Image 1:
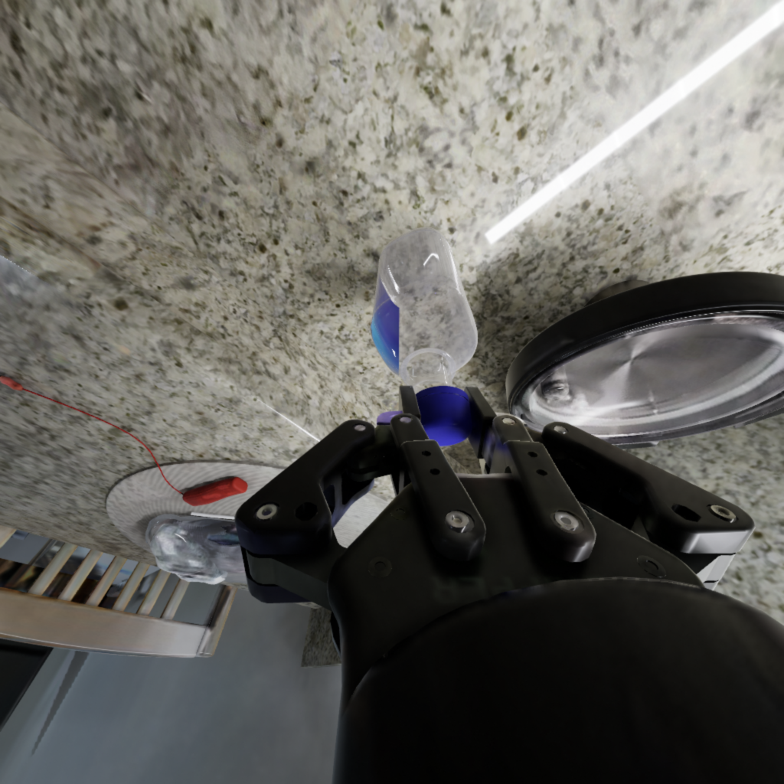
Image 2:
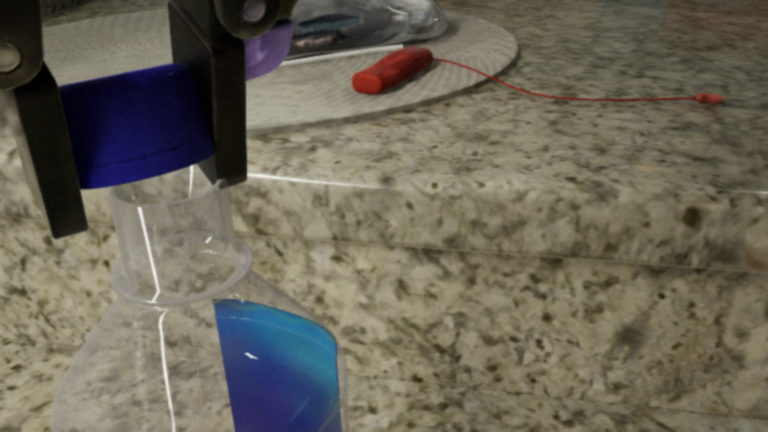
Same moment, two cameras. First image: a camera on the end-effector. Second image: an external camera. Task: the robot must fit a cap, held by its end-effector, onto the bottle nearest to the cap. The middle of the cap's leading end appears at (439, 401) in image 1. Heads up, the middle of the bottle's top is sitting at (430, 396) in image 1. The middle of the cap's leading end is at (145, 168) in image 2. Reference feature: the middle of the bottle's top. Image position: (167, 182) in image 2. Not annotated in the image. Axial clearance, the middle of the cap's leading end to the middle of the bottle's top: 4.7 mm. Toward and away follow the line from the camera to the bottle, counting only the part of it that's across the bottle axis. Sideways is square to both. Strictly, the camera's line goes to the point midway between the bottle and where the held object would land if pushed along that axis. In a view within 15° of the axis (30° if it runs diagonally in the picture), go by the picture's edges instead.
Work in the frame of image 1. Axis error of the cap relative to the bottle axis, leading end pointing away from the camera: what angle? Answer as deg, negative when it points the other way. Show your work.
Leading end at (439, 401)
10 mm back along its center line: (441, 418)
If it were straight, that would be at (441, 415)
The difference has a component of 3.1 px away from the camera
At about 1.34 px/mm, that's 3.1 / 1.34 = 2.3 mm
Its rear end leans asin(2.3 / 10) = 13° that way, so its leading end points toward the camera
Answer: -13

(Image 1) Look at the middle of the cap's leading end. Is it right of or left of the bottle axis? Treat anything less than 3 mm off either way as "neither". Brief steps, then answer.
Leading end at (439, 401), bottle at (430, 396)
Gap along the axis ≈ 4.7 mm
Pushed straight on, it lands at (438, 395)
Its miss has a component of 8.3 px right
Scale that way ≈ 1.9 px/mm
Offset = 8.3 / 1.9 = 4.4 mm
Answer: right

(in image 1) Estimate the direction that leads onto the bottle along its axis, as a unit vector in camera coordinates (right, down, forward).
[0.02, -0.69, 0.73]

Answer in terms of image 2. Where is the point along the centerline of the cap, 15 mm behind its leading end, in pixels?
(124, 98)

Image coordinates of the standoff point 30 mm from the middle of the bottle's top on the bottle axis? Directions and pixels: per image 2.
(141, 44)

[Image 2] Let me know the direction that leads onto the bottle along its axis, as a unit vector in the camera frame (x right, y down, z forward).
[0.03, 0.90, 0.44]

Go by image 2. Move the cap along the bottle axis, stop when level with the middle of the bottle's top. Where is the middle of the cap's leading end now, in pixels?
(149, 188)
